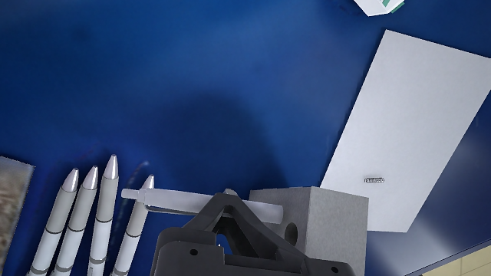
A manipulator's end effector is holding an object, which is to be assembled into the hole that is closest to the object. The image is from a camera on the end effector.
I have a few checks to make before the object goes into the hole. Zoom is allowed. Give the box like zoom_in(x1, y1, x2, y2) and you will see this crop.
zoom_in(220, 170, 320, 270)
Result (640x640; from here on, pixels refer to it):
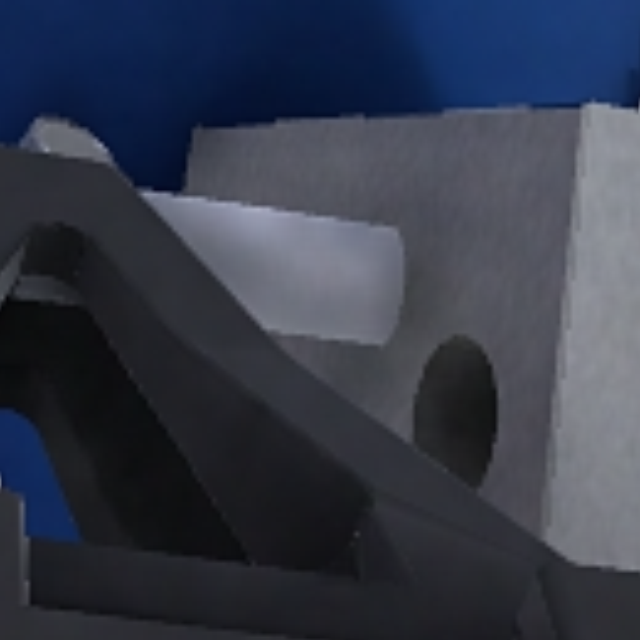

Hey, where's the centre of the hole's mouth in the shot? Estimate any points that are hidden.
(453, 420)

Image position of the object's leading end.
(385, 285)

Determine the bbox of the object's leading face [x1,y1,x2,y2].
[366, 227, 405, 345]

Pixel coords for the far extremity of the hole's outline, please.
(412, 412)

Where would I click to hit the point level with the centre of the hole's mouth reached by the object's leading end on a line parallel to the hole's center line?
(402, 288)

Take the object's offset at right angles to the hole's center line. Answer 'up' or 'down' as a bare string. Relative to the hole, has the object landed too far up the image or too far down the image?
up

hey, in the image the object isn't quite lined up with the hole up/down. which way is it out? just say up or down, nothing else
up

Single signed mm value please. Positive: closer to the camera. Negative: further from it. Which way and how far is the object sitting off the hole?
-12.5

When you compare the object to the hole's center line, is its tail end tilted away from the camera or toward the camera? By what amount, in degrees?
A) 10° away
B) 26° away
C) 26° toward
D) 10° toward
A

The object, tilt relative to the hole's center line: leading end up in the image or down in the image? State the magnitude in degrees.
Up, 1°

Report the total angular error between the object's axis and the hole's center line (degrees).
10°
